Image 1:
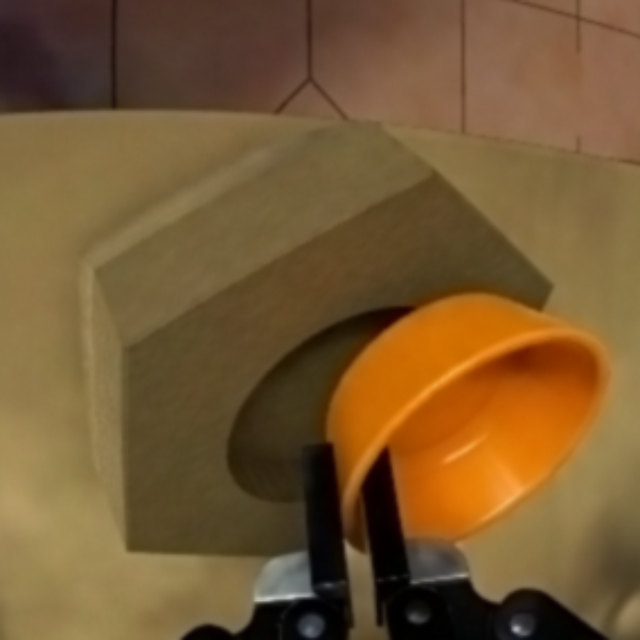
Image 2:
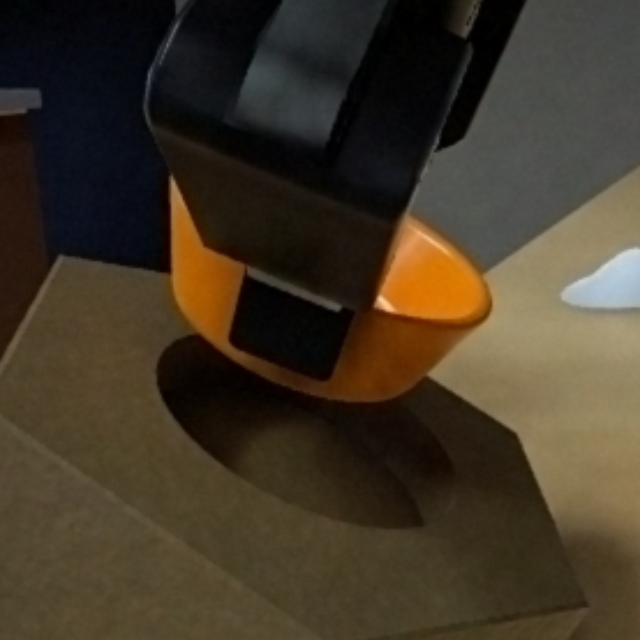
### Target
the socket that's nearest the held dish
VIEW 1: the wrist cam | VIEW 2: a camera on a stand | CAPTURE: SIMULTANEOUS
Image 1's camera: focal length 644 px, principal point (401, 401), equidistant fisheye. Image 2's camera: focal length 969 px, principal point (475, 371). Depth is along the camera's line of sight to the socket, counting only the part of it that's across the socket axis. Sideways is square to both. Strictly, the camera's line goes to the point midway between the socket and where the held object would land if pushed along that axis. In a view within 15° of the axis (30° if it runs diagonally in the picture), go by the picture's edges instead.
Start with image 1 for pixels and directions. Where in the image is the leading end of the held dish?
(428, 384)
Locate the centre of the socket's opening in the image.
(349, 414)
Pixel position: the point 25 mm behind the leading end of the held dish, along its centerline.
(481, 452)
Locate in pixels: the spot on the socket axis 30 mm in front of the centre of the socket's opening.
(408, 495)
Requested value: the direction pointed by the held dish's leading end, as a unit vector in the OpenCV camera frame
[-0.49, -0.67, 0.56]
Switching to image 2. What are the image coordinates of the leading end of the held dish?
(297, 331)
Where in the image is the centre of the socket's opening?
(315, 421)
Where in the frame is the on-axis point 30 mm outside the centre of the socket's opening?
(373, 311)
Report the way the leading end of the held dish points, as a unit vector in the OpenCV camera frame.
[-0.44, 0.81, 0.38]
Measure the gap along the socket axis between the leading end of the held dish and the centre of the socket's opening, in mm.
11 mm
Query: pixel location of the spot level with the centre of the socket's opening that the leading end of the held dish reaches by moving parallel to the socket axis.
(279, 367)
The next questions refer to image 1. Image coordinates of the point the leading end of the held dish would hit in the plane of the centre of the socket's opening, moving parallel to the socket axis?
(406, 358)
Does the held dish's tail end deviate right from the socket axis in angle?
No
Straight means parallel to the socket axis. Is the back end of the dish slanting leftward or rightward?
It slants leftward.
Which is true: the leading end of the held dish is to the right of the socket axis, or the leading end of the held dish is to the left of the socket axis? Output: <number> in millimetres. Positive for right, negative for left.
22
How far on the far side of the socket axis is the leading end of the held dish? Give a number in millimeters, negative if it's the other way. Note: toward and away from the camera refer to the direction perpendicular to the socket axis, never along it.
-4
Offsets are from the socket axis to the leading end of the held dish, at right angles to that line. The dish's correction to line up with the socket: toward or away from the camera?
Away
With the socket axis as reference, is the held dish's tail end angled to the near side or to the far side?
Near side
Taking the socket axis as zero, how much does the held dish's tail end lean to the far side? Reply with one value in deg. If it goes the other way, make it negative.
-3
